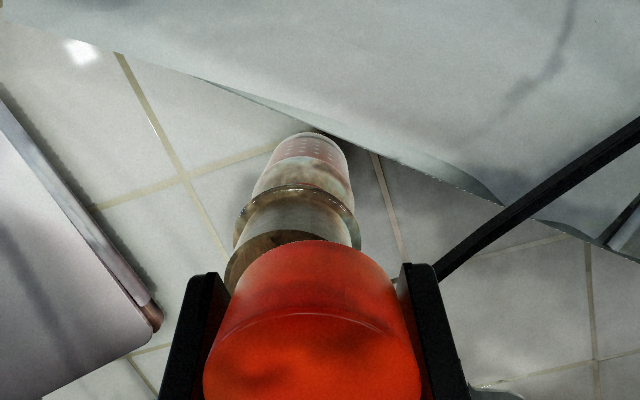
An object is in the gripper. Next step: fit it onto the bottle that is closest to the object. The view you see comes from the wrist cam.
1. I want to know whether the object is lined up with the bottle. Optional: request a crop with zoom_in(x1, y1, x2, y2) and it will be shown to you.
zoom_in(180, 50, 530, 400)
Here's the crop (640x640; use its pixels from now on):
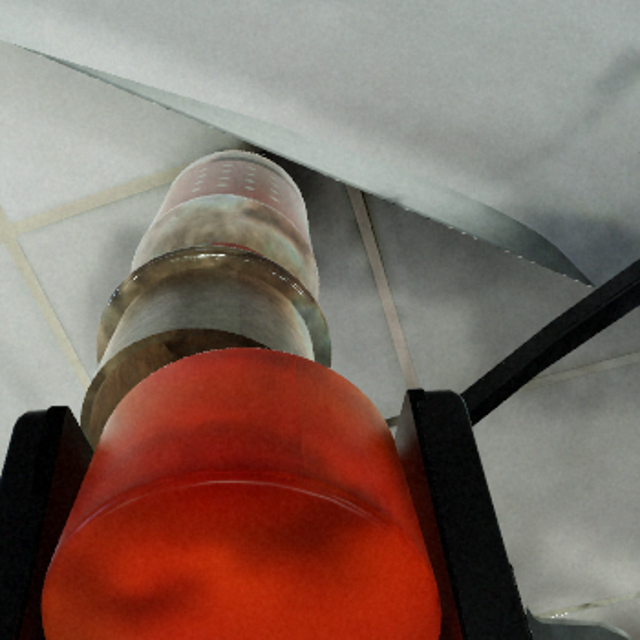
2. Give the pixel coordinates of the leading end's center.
[247, 478]
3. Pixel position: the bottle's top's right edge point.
[323, 447]
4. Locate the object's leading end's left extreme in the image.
[97, 464]
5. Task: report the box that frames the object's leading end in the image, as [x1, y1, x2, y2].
[97, 346, 397, 588]
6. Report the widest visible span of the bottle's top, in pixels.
244
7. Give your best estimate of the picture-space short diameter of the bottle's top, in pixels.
200
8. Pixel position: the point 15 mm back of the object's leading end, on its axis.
[243, 563]
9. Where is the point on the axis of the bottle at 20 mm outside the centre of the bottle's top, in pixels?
[186, 534]
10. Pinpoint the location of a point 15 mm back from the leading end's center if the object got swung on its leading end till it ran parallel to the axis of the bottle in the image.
[243, 564]
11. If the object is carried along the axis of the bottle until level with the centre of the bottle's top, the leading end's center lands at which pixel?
[249, 438]
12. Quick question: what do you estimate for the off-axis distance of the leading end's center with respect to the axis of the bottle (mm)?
7.4
